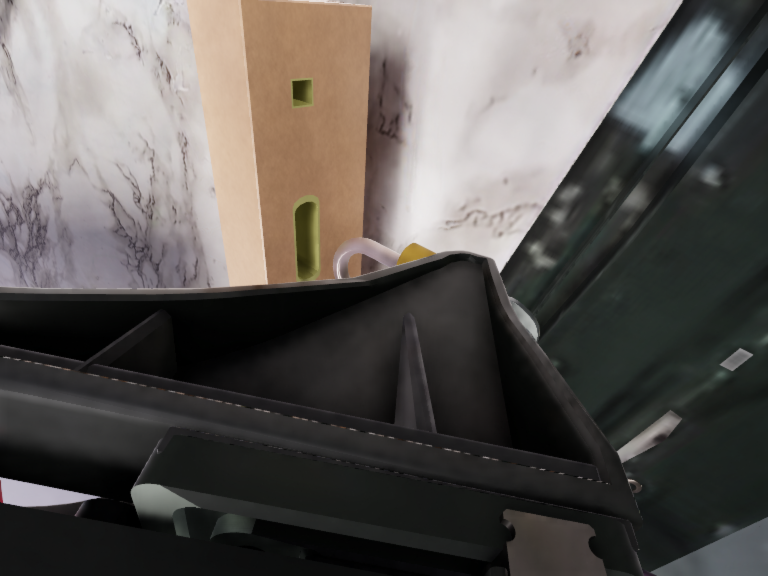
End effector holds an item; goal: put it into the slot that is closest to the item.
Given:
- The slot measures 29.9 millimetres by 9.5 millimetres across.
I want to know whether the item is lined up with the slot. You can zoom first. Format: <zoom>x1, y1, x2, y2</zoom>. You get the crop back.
<zoom>250, 140, 410, 300</zoom>
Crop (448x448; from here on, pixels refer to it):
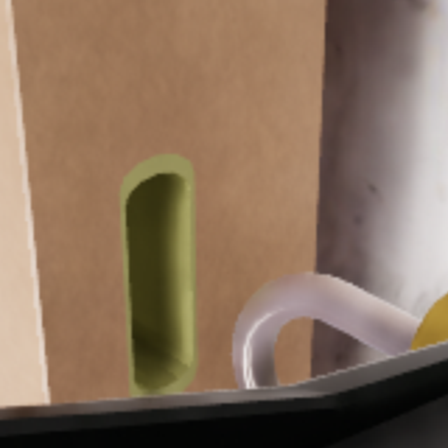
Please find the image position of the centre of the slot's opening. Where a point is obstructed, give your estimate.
[161, 286]
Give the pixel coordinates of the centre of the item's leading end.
[237, 329]
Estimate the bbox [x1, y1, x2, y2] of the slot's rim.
[125, 173, 192, 390]
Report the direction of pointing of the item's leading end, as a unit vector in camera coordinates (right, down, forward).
[-0.82, -0.46, 0.33]
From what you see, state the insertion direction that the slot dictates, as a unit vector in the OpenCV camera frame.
[-0.71, -0.42, 0.56]
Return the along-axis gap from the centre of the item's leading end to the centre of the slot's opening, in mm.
14.6 mm
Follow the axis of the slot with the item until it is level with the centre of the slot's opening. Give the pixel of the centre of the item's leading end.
[162, 285]
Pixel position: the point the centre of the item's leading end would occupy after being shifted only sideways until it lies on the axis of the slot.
[236, 331]
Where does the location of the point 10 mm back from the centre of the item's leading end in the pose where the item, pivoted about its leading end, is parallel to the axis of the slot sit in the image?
[294, 363]
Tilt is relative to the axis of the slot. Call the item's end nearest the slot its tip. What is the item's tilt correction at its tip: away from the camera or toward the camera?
The tip needs 14.8° away from the camera.
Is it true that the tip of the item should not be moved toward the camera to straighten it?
Yes
